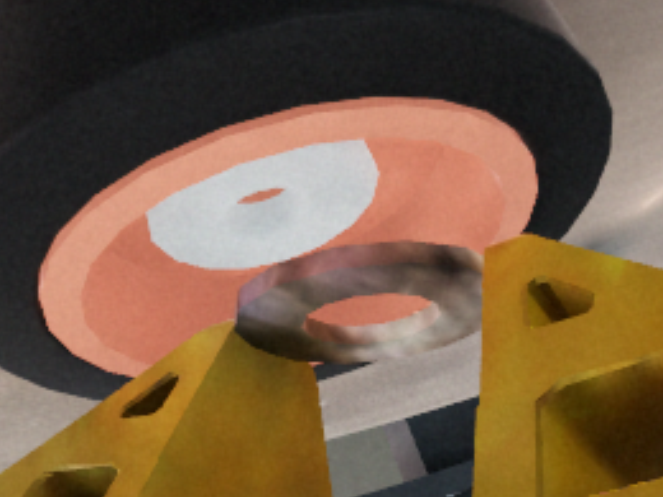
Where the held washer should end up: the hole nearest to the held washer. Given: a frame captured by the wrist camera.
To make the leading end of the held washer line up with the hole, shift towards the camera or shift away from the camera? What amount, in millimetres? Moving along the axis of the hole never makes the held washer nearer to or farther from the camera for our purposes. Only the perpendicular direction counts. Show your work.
Leading end at [369, 301], hole at [300, 280]
Gap along the axis ≈ 4.1 mm
Pushed straight in, it lands at [355, 265]
Its miss has a component of 3.5 px away from the camera
Scale that way ≈ 4.16 px/mm
Offset = 3.5 / 4.16 = 0.8 mm
Answer: 0.8 mm towards
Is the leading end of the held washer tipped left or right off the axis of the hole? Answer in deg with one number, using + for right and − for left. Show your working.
Leading end at [369, 301]
10 mm back along its center line: [380, 400]
If it were straight, that would be at [405, 394]
The difference has a component of 25.4 px left
At about 10.98 px/mm, that's 25.4 / 10.98 = 2.3 mm
Its back end leans asin(2.3 / 10) = 13° that way, so its leading end points right
Answer: +13
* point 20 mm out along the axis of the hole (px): [368, 472]
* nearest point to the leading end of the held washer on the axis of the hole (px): [313, 317]
